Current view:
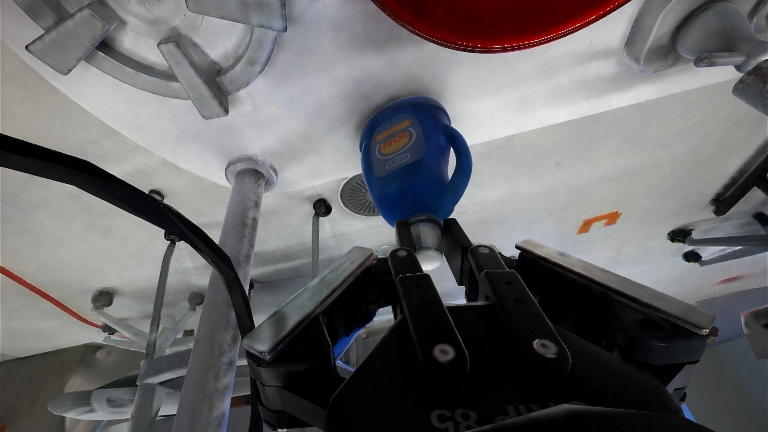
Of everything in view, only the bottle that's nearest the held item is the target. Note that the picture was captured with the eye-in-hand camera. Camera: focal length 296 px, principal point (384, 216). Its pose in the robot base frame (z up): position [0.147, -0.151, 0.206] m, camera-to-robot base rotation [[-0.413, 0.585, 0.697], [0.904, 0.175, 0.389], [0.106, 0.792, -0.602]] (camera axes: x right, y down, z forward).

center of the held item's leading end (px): (422, 229)
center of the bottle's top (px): (420, 223)
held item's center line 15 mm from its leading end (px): (424, 247)
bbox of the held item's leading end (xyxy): [400, 213, 444, 244]
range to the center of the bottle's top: 18.4 cm
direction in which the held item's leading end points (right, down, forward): [0.01, -0.67, 0.75]
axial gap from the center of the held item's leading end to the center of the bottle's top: 5 mm
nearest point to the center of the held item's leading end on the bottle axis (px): (422, 229)
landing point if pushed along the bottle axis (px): (420, 222)

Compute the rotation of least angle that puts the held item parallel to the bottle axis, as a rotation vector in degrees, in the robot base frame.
[-11, 7, 0]

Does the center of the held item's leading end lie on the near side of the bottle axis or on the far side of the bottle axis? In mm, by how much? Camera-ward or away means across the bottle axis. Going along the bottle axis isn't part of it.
1 mm to the near side

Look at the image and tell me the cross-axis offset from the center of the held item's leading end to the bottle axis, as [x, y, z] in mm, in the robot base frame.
[0.4, 0.3, 0.0]

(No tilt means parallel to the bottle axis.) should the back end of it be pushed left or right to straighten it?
right

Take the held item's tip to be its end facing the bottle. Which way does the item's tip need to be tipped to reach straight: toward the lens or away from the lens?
Toward the lens, by 12.3°.

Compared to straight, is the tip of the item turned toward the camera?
No
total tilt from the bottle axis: 12.9 deg
